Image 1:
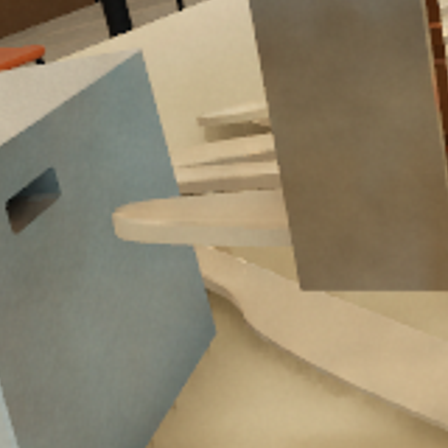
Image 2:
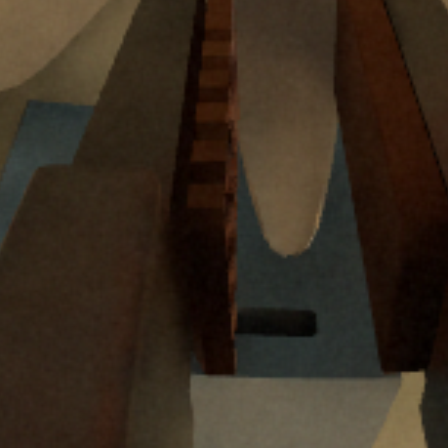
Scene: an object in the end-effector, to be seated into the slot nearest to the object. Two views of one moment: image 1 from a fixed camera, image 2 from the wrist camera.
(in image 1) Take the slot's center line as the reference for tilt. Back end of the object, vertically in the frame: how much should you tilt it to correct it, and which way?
3°, up
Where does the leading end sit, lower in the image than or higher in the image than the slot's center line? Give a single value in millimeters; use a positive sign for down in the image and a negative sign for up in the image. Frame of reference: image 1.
3.5
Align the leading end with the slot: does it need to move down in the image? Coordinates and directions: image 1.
No
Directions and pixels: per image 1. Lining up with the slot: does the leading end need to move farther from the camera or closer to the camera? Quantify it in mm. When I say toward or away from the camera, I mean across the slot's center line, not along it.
Farther, 0.5 mm
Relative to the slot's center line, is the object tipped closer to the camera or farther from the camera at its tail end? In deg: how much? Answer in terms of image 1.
Farther, 8°
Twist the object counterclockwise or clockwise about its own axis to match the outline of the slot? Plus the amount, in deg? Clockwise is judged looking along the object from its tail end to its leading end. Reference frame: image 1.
Clockwise, 1°
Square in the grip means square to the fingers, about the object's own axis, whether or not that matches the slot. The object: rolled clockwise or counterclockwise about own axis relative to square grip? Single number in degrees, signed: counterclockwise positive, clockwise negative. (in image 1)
0
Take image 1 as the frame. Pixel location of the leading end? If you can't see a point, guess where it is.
(115, 221)
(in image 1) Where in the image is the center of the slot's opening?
(34, 199)
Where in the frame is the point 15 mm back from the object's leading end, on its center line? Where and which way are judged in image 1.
(239, 217)
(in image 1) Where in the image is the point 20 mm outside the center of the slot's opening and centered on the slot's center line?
(179, 185)
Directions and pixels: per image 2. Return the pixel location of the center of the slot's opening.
(268, 321)
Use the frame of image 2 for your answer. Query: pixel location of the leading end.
(290, 249)
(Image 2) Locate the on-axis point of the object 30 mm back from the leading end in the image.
(284, 34)
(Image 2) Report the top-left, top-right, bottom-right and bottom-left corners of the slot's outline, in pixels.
(219, 305), (316, 309), (317, 337), (218, 333)
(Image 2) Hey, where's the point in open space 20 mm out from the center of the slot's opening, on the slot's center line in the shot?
(283, 222)
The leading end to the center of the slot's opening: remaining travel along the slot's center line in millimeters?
11.4 mm
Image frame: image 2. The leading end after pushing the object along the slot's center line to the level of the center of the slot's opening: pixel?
(281, 303)
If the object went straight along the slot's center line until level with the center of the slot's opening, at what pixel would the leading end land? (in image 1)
(34, 228)
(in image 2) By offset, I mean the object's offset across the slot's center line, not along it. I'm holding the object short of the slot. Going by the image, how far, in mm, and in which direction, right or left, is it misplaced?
1.3 mm, right
